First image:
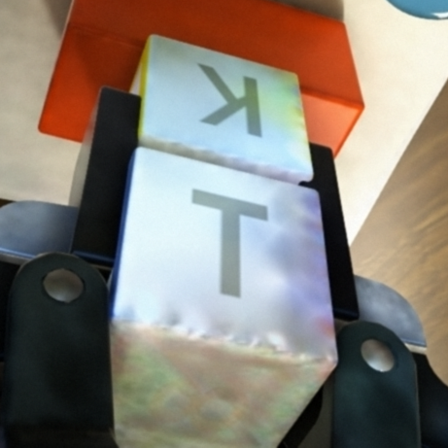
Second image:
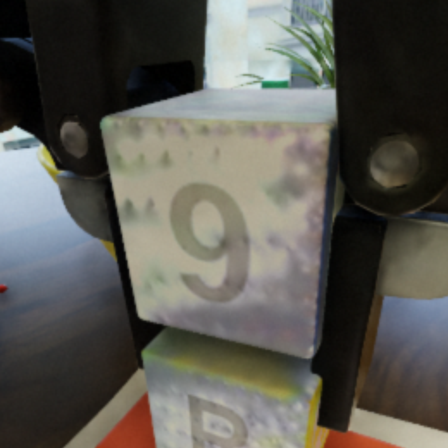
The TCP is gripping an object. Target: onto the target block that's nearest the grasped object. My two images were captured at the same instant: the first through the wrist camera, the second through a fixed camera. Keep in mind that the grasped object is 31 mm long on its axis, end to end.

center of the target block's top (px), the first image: x=201, y=216
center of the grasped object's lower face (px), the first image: x=200, y=228
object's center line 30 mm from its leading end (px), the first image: x=193, y=398
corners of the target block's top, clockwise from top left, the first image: x=140, y=132, x=317, y=176, x=253, y=287, x=94, y=253
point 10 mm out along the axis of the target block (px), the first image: x=200, y=262
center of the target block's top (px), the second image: x=254, y=324
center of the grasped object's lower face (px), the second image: x=254, y=294
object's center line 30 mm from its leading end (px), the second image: x=252, y=106
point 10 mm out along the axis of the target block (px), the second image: x=254, y=274
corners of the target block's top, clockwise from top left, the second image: x=137, y=350, x=217, y=273, x=356, y=301, x=311, y=402
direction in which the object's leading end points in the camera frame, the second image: [0.04, 0.83, 0.56]
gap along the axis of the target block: 4.9 mm
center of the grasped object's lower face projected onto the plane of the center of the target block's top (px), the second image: x=254, y=317
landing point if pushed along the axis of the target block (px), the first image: x=200, y=206

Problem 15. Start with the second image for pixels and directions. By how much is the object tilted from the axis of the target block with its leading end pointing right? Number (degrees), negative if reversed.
1

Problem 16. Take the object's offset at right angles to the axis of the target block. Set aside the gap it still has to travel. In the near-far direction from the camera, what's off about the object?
It's too far from the camera.

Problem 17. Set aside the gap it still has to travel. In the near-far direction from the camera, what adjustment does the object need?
Move it nearer the camera.

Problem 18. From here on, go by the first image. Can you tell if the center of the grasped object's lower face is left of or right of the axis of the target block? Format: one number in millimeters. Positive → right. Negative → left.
-0.2

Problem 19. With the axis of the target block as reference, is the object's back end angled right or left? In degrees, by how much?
left, 1°
